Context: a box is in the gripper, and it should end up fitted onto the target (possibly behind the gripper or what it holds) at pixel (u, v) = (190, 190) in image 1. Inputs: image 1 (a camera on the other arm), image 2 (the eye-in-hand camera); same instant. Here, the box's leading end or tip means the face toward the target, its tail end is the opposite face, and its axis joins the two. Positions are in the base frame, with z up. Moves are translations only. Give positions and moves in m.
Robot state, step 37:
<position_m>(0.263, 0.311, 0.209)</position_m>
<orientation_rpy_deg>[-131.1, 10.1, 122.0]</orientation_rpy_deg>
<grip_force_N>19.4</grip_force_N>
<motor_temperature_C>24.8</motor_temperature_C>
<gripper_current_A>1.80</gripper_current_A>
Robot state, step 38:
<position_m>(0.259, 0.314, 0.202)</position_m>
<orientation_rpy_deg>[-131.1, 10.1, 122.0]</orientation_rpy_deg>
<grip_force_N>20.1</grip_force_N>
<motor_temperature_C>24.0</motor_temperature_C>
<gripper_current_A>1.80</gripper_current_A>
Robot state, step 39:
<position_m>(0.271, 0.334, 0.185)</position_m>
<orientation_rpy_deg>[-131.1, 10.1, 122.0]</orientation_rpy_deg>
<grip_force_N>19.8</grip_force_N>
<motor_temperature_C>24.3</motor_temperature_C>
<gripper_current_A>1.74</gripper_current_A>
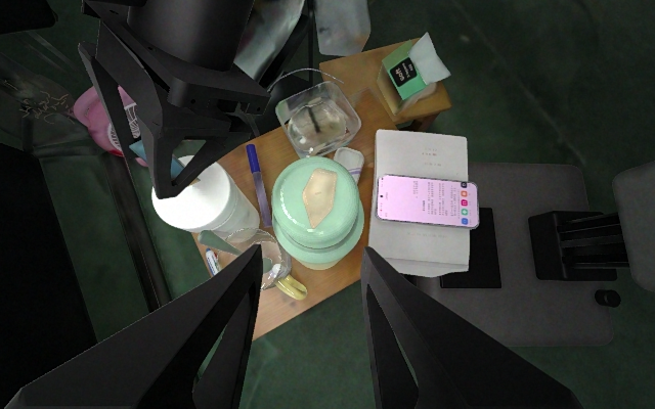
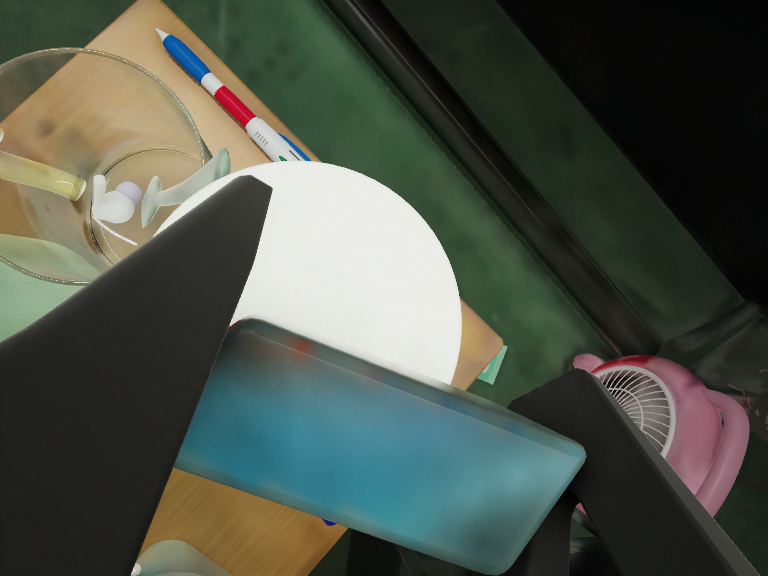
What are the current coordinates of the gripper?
(0.271, 0.334, 0.185)

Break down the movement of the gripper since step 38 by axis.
(0.012, 0.020, -0.017)

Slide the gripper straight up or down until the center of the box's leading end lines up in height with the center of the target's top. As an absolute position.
(0.271, 0.334, 0.153)

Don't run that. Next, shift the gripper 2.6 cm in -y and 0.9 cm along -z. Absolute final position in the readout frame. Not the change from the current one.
(0.271, 0.308, 0.176)

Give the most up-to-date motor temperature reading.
24.3 C
